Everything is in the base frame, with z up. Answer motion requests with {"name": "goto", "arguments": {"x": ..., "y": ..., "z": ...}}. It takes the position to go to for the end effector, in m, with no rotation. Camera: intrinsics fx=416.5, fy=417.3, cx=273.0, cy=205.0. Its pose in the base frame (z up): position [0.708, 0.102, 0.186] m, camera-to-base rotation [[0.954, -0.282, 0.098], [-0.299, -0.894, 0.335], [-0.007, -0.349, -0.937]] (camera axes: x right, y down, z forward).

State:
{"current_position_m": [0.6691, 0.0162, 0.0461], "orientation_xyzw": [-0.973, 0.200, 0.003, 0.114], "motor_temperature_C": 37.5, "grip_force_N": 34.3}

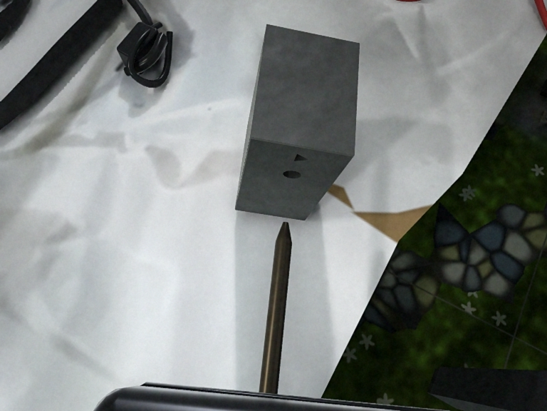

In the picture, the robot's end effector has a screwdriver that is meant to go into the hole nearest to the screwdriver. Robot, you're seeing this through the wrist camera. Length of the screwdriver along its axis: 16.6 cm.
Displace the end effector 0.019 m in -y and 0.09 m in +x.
{"name": "goto", "arguments": {"x": 0.7591, "y": -0.0028, "z": 0.0461}}
